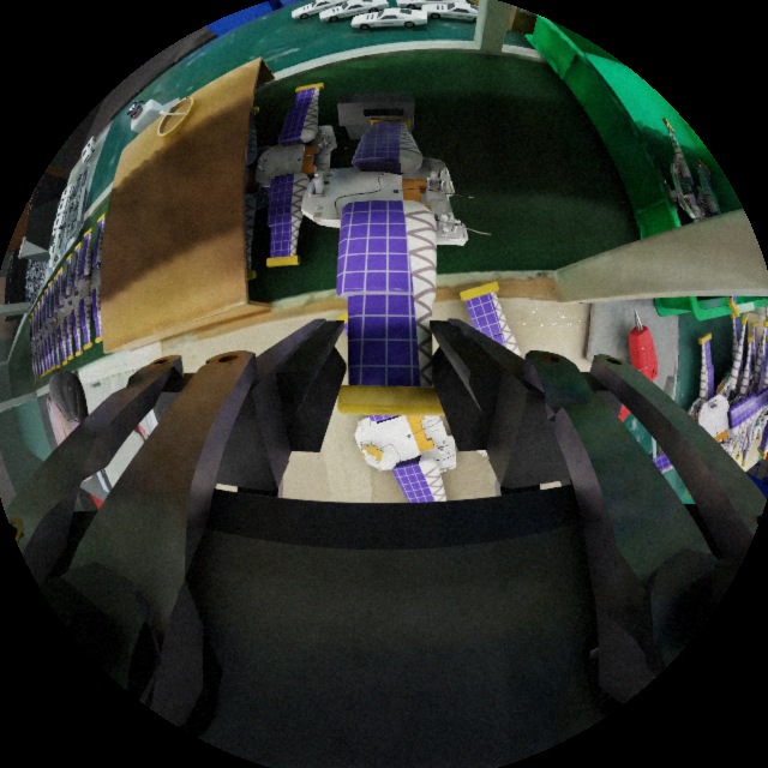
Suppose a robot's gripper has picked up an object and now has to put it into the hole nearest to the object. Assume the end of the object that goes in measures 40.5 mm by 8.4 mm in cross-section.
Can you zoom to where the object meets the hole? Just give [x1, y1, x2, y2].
[320, 70, 450, 200]
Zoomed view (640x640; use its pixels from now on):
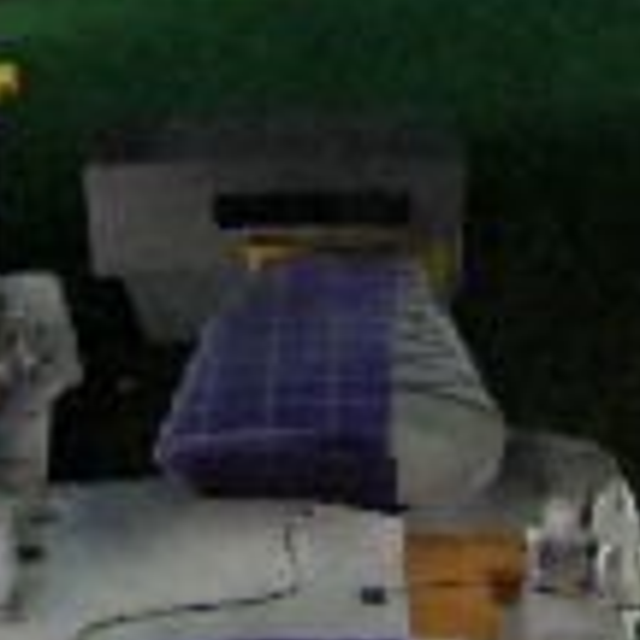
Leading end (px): [345, 250]
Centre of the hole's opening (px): [313, 208]
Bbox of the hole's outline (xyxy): [213, 191, 412, 229]
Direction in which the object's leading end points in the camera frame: [0.01, -0.95, 0.31]
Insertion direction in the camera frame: [-0.07, -0.98, 0.19]
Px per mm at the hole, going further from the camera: 3.7
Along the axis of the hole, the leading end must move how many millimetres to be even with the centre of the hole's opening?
Unclear at this size: probably 0 to 34 mm. A closer look would help.
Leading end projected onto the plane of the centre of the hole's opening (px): [340, 230]
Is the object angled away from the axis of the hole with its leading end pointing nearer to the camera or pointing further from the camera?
Further
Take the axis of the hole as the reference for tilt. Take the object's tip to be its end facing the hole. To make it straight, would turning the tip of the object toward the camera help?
Yes
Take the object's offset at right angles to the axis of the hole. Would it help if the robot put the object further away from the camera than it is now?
No
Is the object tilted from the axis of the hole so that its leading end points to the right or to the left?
Right
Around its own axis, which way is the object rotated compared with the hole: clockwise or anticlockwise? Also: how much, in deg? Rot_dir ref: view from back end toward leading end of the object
1° clockwise
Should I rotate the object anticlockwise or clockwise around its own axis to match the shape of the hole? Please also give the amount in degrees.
1° anticlockwise
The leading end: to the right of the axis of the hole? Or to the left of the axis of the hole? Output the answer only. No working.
Right
